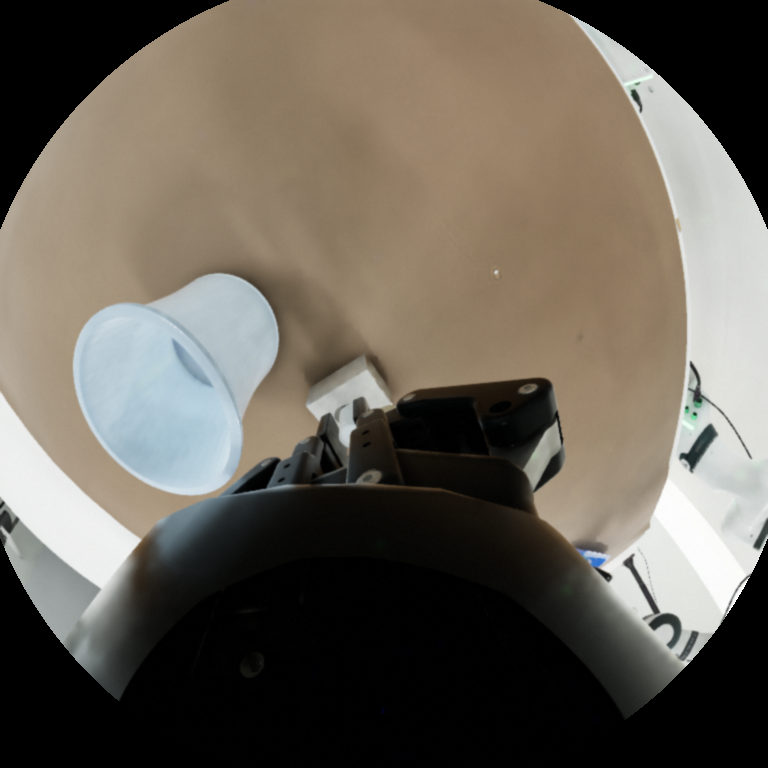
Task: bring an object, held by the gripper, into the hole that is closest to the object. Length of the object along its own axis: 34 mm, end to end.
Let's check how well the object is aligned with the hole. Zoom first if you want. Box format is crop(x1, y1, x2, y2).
crop(280, 370, 380, 470)
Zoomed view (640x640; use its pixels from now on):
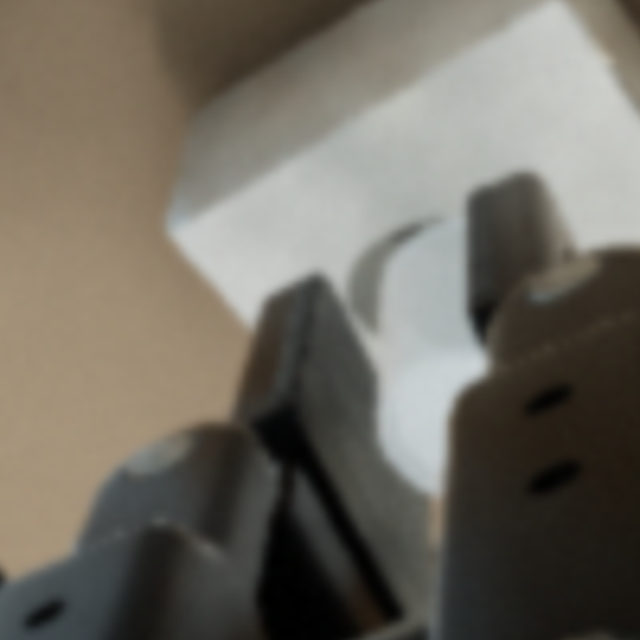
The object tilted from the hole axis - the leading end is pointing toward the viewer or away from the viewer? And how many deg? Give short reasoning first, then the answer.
If it were straight, the object would be seen about 34° from end-on
It's seen about 19° from end-on
Its back end leans 34 - 19 = 15° toward the viewer, so its leading end points away from the viewer
Answer: Away, 15°
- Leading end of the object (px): (464, 291)
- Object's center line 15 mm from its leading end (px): (467, 344)
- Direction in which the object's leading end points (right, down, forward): [-0.13, -0.21, 0.97]
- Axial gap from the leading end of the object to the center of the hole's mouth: 2.9 mm
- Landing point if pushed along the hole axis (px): (463, 275)
